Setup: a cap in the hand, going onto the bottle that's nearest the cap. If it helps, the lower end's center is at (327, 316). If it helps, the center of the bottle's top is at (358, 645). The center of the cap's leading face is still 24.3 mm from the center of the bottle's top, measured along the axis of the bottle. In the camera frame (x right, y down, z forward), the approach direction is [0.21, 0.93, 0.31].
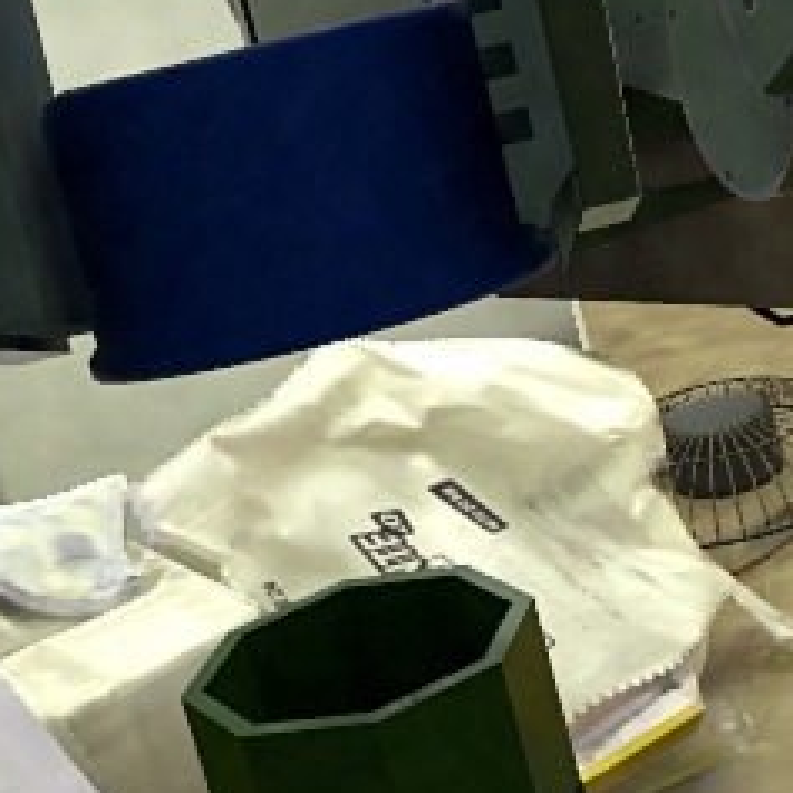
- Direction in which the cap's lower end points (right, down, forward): [0.23, 0.96, 0.14]
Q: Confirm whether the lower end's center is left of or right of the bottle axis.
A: Right
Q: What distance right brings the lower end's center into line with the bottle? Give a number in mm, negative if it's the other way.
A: -3.9
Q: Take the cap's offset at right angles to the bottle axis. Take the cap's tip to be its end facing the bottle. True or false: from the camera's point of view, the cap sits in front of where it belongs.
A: True
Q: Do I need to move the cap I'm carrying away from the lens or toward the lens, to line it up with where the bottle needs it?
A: I need to move it away from the lens.
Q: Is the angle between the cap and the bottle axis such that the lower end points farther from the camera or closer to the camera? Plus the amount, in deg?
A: Closer, 10 degrees
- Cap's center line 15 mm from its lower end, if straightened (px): (269, 101)
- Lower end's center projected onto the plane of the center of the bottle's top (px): (415, 641)
